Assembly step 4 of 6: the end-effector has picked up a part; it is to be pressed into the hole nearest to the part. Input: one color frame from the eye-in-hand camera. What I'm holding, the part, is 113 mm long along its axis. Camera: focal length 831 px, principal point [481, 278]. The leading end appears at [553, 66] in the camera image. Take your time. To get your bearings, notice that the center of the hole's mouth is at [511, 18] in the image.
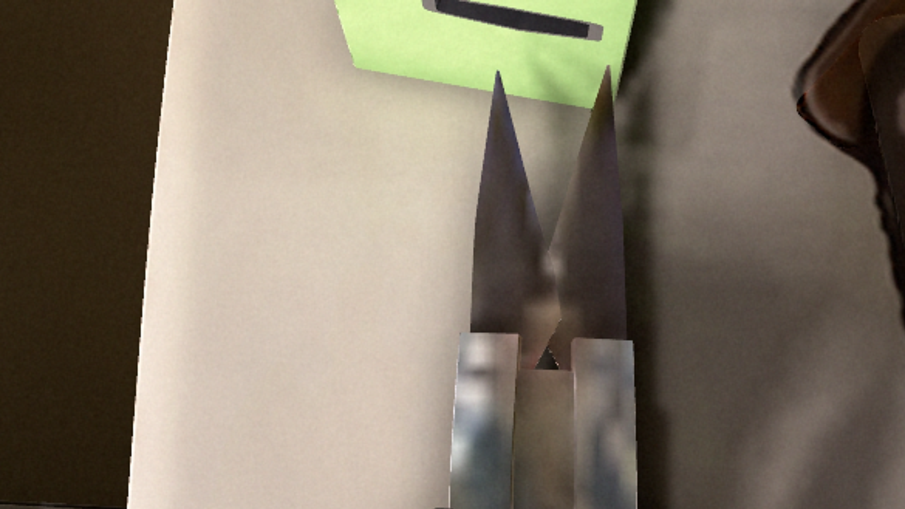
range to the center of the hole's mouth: 13.3 cm
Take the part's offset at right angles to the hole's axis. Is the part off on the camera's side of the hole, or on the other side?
the camera's side
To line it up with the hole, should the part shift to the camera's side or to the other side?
the other side
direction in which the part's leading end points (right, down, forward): [0.03, -0.98, 0.20]
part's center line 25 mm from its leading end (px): [550, 228]
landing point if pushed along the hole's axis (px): [561, 27]
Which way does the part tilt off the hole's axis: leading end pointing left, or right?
left
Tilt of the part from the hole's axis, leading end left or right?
left
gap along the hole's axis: 7.1 mm
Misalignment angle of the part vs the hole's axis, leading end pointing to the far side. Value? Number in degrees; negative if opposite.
-7
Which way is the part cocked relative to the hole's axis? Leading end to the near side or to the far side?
near side
